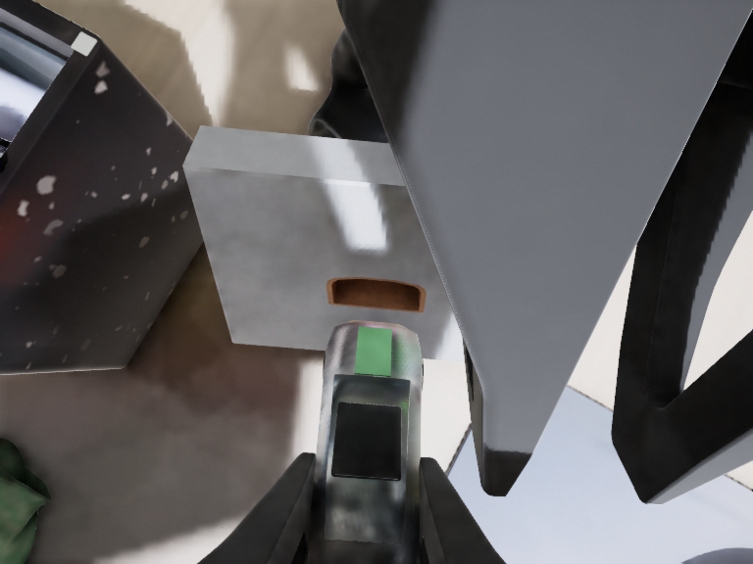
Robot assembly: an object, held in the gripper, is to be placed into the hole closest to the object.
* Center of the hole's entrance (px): (376, 294)
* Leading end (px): (376, 325)
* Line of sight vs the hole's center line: 53°
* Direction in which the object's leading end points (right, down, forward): [0.05, -0.77, 0.64]
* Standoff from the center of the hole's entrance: 13.3 mm
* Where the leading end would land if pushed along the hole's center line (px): (378, 285)
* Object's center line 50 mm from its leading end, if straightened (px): (363, 536)

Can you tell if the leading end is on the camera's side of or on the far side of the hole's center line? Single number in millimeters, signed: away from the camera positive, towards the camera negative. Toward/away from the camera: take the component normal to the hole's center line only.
-4.2

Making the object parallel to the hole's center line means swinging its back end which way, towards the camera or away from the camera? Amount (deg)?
Away, 1°
